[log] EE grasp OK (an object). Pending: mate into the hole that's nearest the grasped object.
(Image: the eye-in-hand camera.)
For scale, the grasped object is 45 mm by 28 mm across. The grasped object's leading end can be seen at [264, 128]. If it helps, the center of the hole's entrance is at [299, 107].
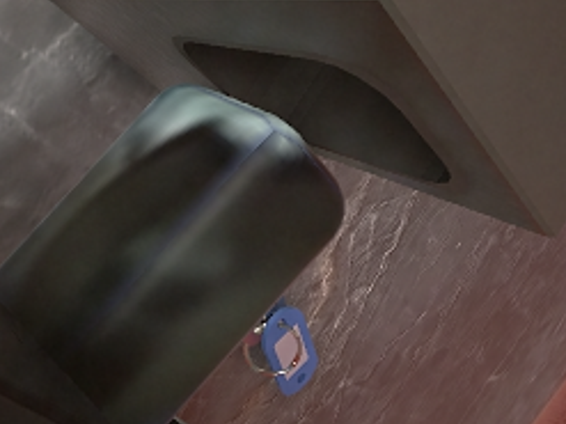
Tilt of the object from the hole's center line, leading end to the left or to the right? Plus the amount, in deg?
9° right
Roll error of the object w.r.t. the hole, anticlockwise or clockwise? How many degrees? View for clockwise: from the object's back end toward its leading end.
4° anticlockwise
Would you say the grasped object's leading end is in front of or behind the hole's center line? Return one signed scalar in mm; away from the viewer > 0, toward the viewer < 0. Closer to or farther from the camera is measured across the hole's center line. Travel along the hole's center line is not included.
+8.9
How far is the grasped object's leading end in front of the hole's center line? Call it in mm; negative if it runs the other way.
-8.9
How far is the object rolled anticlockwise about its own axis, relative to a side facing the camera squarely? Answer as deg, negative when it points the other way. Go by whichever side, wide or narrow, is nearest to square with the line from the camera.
-32
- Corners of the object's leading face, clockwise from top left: [190, 75], [290, 113], [357, 195], [247, 137]
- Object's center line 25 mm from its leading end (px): [174, 226]
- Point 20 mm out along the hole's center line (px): [234, 204]
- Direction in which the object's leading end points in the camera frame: [0.67, -0.74, 0.03]
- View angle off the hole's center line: 75°
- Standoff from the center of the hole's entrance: 4.6 mm
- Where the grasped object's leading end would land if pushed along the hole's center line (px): [277, 108]
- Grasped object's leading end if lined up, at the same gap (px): [284, 129]
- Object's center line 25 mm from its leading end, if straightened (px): [190, 239]
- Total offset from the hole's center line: 9.4 mm
